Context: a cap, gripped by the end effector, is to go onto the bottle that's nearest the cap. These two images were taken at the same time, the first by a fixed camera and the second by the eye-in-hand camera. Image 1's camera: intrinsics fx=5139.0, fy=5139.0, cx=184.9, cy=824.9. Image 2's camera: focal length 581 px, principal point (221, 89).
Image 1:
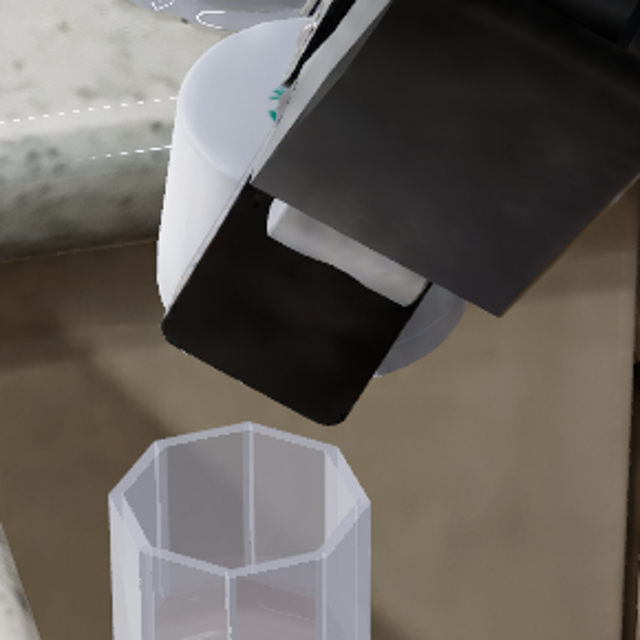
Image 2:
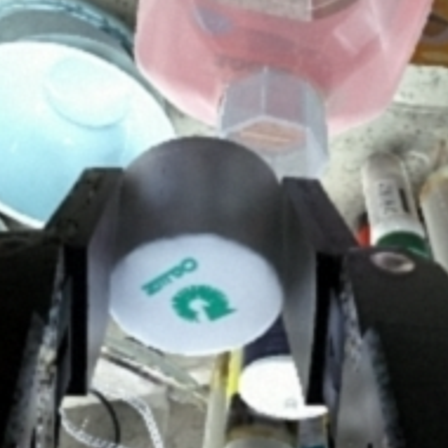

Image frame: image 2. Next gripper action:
Tilt the cap's rear end 6 degrees to the left and 4 degrees further from the camera, pivoting on its leading end. Move the cap 13.4 mm to the right and 4.5 mm further from the camera. Then guide it straight on.
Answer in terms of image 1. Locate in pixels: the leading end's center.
(313, 280)
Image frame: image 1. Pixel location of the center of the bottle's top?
(239, 498)
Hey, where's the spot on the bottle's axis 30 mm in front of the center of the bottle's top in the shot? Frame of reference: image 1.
(236, 259)
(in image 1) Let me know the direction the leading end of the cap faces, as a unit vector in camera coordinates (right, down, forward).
[-0.03, 0.68, 0.73]
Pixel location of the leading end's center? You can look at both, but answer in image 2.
(199, 203)
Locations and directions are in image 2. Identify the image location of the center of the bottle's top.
(267, 163)
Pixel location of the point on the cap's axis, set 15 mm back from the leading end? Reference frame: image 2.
(197, 261)
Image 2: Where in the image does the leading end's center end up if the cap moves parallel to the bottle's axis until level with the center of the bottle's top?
(210, 141)
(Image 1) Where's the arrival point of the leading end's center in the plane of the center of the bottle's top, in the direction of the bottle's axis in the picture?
(313, 431)
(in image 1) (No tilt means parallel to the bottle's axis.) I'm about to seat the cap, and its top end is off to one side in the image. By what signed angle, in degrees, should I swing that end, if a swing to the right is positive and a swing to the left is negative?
-3°
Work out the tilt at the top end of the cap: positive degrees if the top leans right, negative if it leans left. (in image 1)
+3°
